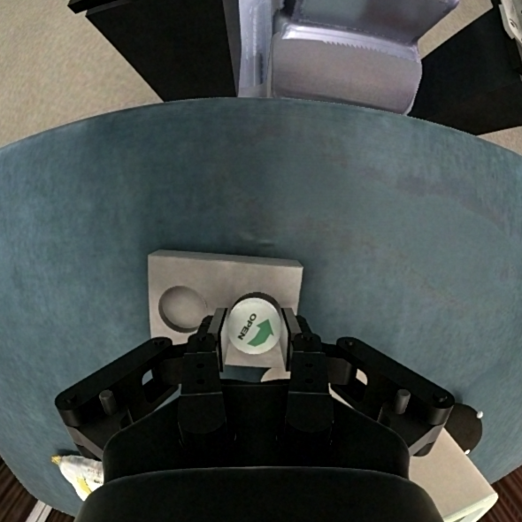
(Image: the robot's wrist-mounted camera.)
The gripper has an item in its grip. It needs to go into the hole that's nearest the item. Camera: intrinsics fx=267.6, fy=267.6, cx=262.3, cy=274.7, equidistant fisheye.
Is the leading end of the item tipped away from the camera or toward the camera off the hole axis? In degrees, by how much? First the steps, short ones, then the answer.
If it were straight, the item would be seen about 24° from end-on
It's seen about 12° from end-on
Its tail end leans 24 - 12 = 12° toward the camera, so its leading end points away from the camera
=> away, 12°
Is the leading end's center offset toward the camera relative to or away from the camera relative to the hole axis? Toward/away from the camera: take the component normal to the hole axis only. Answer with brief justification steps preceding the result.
Leading end at (254, 323), hole at (256, 316)
Gap along the axis ≈ 17.1 mm
Pushed straight in, it lands at (254, 313)
Its miss has a component of 3.6 px toward the camera
Scale that way ≈ 1.35 px/mm
Offset = 3.6 / 1.35 = 2.7 mm
=> toward
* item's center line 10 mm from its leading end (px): (254, 327)
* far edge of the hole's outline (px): (257, 339)
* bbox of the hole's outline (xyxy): [230, 292, 282, 339]
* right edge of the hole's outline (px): (282, 315)
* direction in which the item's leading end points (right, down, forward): [-0.04, -0.03, 1.00]
